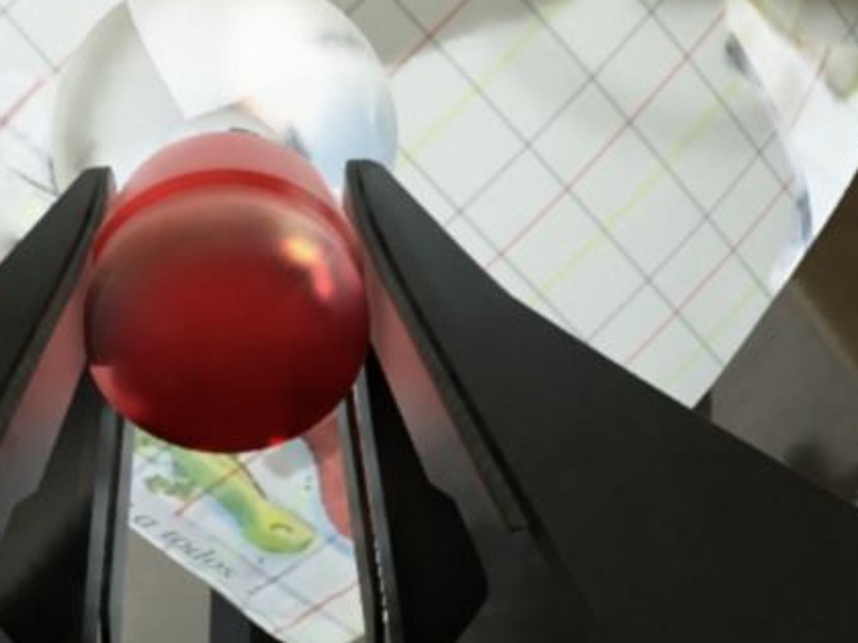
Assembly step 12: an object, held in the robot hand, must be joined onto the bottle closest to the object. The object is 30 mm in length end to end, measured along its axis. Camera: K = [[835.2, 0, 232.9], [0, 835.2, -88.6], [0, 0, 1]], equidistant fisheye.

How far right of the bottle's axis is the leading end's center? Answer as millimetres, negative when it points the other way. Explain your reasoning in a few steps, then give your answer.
Leading end at [226, 241], bottle at [224, 197]
Gap along the axis ≈ 26.5 mm
Pushed straight on, it lands at [226, 187]
Its miss has a component of 2.0 px right
Scale that way ≈ 6.65 px/mm
Offset = 2.0 / 6.65 = 0.3 mm
=> 0.3

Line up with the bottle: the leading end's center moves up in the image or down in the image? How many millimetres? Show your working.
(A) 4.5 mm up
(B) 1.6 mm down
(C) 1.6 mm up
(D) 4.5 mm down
Leading end at [226, 241], bottle at [224, 197]
Gap along the axis ≈ 26.5 mm
Pushed straight on, it lands at [226, 187]
Its miss has a component of 10.2 px up in the image
Scale that way ≈ 6.31 px/mm
Offset = 10.2 / 6.31 = 1.6 mm
=> B

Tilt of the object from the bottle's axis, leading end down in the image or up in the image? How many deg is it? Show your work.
Leading end at [226, 241]
30 mm back along its center line: [226, 344]
If it were straight, that would be at [227, 346]
The difference has a component of 1.9 px up in the image
At about 10.15 px/mm, that's 1.9 / 10.15 = 0.2 mm
Its rear end leans asin(0.2 / 30) = 0° that way
=> 0°

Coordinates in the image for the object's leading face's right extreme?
[343, 239]

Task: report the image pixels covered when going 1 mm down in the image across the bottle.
6.3

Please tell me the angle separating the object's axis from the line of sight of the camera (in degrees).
18°

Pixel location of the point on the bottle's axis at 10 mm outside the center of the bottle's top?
[224, 216]
